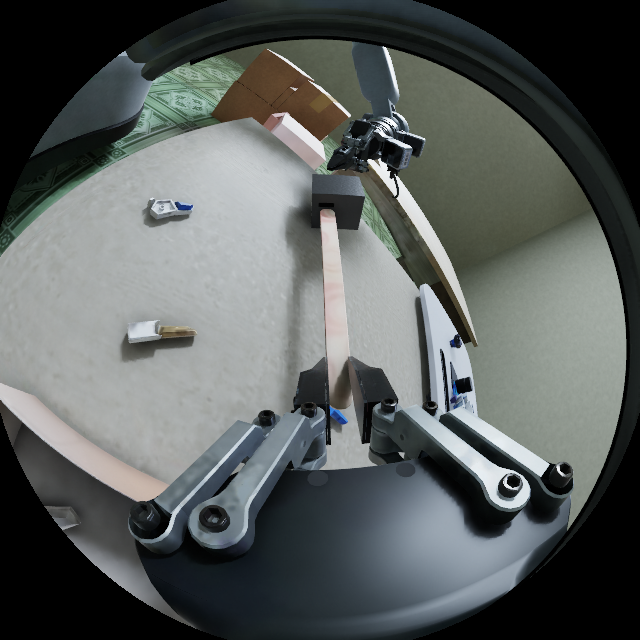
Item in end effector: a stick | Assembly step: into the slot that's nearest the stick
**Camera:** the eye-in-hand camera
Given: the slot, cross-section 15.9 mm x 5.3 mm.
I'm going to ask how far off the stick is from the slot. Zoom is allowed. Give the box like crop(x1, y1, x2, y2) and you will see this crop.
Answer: crop(290, 170, 390, 270)
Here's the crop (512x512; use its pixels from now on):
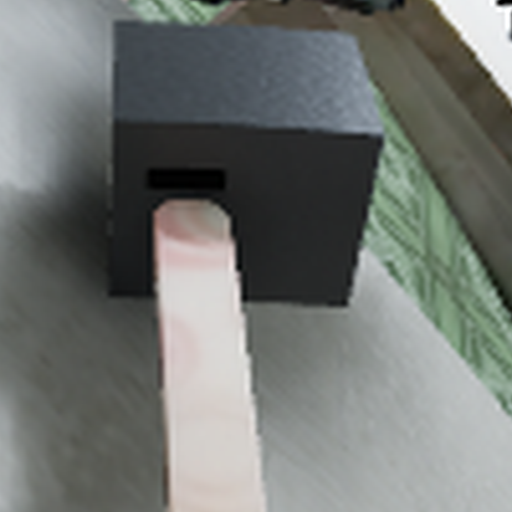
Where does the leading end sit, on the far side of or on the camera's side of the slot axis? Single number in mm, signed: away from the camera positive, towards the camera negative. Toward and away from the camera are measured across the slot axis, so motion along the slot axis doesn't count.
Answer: 1.7
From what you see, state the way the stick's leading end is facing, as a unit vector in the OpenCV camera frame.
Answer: [-0.02, -0.87, 0.49]
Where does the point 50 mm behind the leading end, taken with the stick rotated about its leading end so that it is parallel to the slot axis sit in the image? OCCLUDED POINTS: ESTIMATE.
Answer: (201, 377)
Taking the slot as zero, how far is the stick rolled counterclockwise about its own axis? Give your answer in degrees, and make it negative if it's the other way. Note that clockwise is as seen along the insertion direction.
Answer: -3
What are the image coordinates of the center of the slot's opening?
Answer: (186, 179)
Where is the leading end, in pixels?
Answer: (190, 206)
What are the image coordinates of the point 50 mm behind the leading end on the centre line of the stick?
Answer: (203, 369)
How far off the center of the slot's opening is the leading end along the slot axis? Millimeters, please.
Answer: 7.2 mm
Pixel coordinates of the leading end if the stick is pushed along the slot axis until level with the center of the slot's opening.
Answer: (188, 185)
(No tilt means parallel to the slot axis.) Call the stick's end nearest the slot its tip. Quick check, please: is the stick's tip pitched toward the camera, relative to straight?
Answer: No
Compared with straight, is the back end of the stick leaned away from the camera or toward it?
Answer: Toward the camera
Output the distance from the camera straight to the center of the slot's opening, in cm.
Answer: 24.2 cm
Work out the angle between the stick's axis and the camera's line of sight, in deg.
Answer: 33°
